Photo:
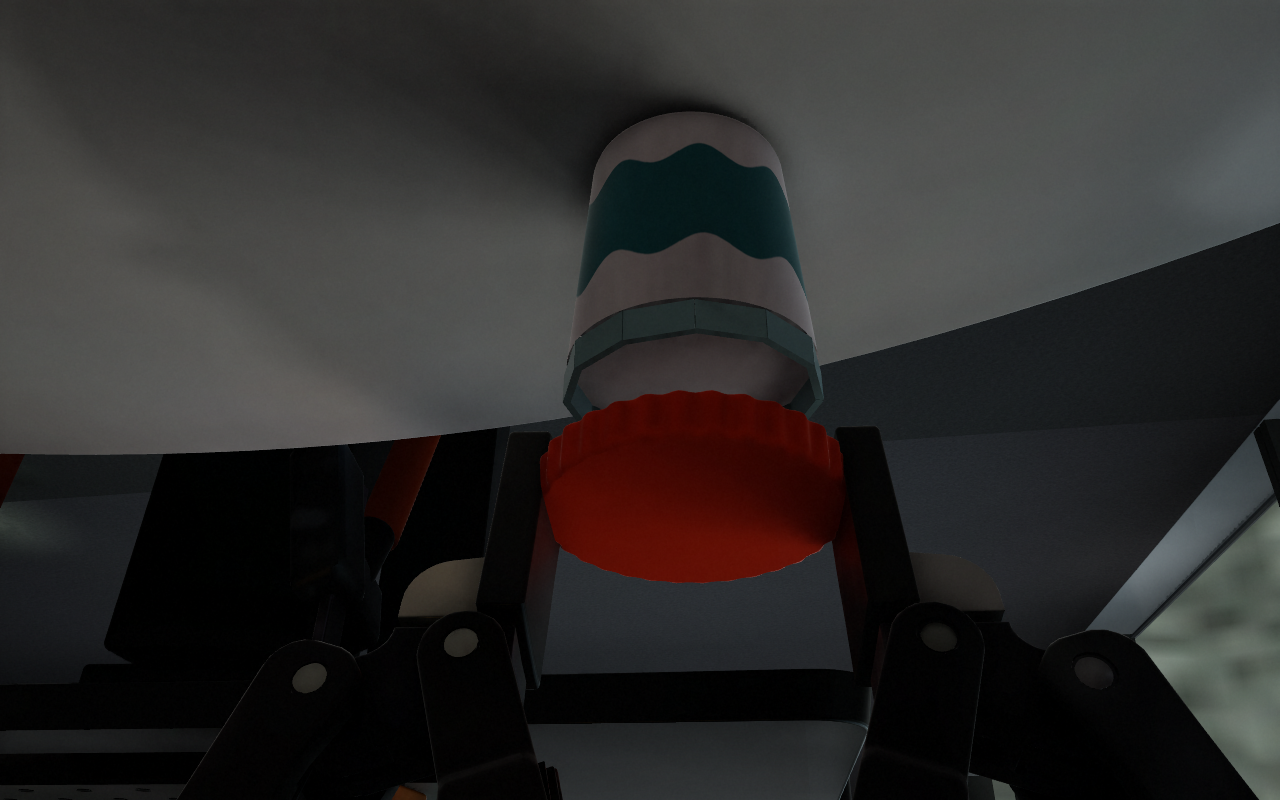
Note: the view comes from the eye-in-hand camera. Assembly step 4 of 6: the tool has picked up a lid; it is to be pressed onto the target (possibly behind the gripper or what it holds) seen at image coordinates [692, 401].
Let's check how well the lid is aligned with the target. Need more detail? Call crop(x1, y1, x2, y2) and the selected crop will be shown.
crop(470, 250, 950, 730)
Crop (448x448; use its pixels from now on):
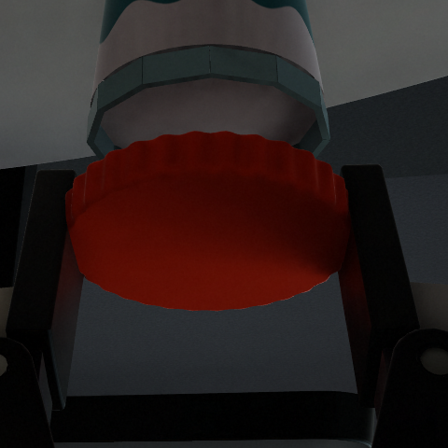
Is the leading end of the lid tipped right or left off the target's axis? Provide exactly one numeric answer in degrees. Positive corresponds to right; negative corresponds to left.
0
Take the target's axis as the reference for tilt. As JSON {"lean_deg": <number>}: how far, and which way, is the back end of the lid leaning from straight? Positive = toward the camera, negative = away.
{"lean_deg": 6}
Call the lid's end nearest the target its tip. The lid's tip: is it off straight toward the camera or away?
Away, by 6°.
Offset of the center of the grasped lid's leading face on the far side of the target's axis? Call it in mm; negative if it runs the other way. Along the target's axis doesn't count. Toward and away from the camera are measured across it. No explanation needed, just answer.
+0.3
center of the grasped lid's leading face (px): [207, 212]
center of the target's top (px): [208, 141]
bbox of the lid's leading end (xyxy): [63, 128, 352, 277]
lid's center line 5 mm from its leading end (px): [207, 236]
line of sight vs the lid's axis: 59°
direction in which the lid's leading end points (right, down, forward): [0.02, -0.81, 0.58]
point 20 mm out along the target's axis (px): [210, 239]
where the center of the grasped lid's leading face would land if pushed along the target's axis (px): [205, 142]
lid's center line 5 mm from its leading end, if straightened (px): [207, 238]
